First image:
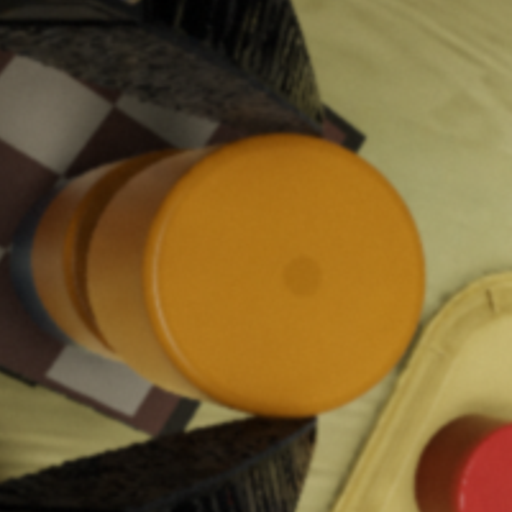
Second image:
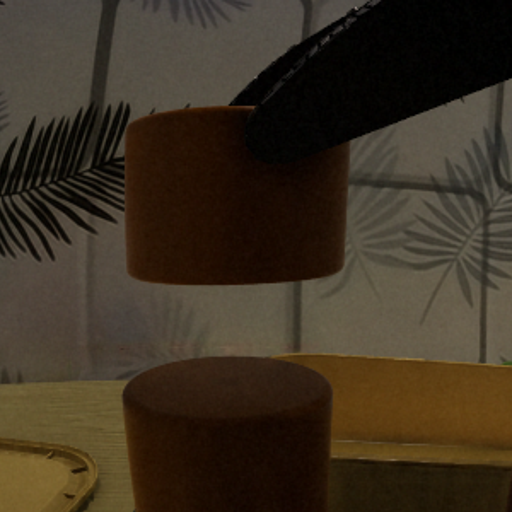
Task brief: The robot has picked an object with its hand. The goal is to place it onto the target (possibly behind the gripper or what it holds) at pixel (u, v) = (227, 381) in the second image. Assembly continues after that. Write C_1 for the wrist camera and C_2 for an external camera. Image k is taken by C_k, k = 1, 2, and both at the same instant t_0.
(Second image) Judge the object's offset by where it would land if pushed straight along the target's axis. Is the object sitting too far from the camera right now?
Yes
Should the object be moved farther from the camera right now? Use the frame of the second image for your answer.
No
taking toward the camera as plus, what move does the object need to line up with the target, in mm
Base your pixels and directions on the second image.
+3 mm
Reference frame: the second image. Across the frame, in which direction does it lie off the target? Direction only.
right
